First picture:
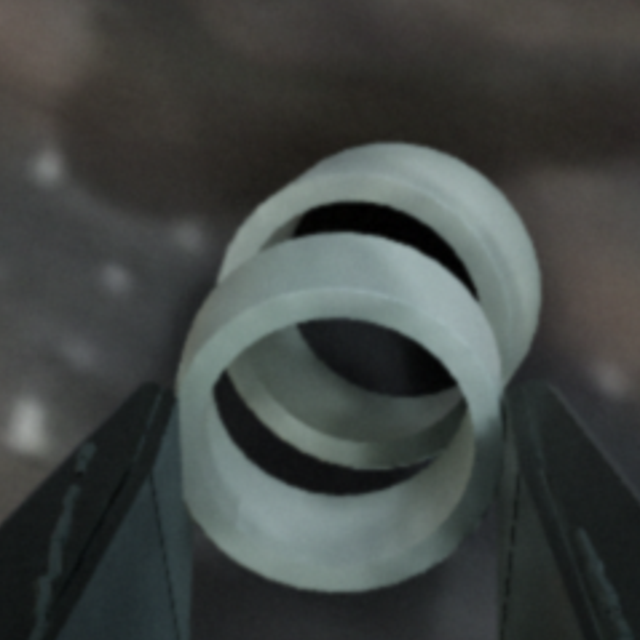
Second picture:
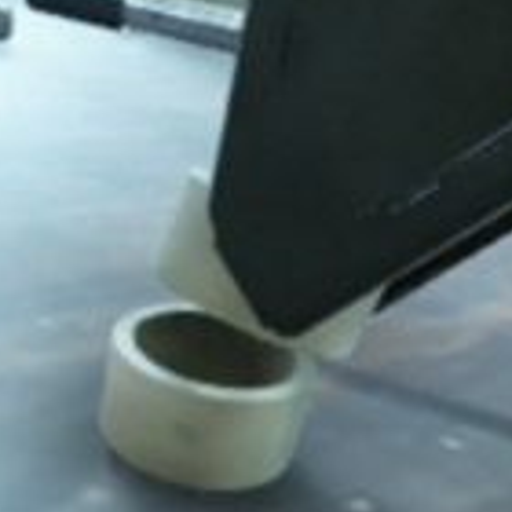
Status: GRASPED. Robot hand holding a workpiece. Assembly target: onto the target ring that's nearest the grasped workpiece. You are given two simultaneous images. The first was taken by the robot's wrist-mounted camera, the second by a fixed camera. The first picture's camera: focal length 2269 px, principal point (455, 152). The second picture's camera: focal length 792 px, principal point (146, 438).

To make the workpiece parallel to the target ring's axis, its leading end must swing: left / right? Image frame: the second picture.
Right

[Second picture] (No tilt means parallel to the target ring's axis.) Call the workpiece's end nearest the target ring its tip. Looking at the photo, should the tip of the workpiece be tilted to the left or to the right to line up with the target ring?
To the right.

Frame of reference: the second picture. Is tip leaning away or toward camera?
toward

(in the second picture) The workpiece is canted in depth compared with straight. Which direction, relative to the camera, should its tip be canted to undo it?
Away from the camera

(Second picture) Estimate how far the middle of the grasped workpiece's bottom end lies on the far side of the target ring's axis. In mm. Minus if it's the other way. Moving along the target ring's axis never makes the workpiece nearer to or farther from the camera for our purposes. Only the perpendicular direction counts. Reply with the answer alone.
-0.7

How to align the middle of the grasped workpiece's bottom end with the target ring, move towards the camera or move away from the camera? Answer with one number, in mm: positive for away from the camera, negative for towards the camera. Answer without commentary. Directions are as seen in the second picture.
0.7
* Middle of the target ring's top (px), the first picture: (360, 323)
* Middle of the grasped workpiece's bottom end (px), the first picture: (341, 379)
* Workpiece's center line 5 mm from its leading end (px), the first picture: (339, 412)
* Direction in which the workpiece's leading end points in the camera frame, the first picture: [-0.02, -0.32, 0.95]
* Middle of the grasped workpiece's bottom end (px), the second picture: (249, 308)
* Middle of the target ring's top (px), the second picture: (215, 347)
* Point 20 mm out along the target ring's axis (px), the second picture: (262, 146)
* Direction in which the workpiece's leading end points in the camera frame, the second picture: [-0.38, 0.85, 0.38]
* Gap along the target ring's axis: 5.1 mm
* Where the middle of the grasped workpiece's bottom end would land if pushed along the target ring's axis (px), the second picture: (237, 355)
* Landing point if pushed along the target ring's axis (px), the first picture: (361, 358)

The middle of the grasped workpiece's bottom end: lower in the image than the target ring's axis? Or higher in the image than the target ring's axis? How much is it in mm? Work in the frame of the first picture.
Lower, 2.5 mm

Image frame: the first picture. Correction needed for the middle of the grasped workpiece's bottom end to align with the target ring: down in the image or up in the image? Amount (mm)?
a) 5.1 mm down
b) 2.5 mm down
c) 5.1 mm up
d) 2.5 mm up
d
